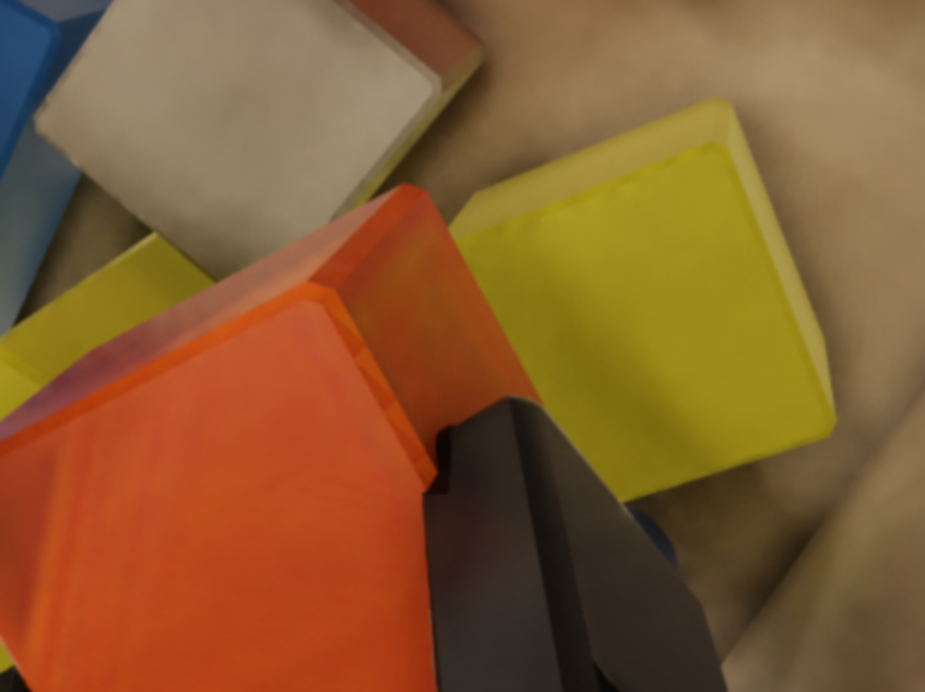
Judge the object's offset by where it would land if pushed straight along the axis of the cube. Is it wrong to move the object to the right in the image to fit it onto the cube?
No
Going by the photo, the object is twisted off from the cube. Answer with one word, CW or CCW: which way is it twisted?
CCW
